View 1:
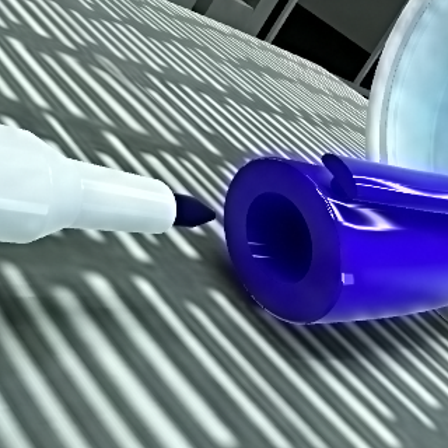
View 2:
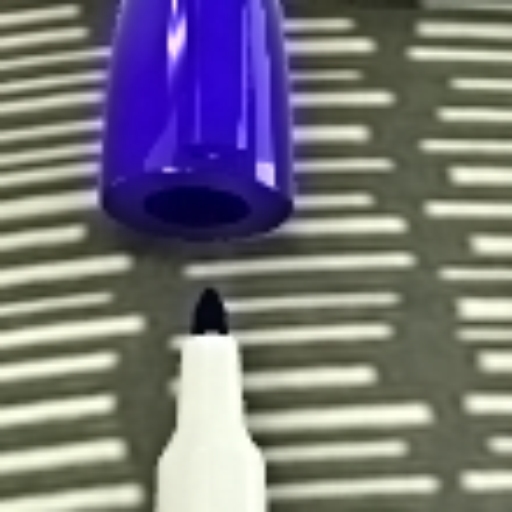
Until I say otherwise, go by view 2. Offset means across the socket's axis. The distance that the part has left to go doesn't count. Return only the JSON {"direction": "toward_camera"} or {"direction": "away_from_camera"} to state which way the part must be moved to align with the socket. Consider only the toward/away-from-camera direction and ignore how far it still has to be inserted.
{"direction": "away_from_camera"}
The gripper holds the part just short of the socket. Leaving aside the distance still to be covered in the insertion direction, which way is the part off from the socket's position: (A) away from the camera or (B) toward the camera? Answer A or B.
B
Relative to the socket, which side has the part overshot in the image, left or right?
Right
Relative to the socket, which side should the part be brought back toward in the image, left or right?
Left
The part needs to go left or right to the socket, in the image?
Left
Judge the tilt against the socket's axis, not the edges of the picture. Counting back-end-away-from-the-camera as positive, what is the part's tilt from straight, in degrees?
-2 degrees
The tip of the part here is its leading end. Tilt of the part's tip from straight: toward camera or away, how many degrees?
Away, 2°
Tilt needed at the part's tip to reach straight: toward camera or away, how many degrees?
Toward, 2°
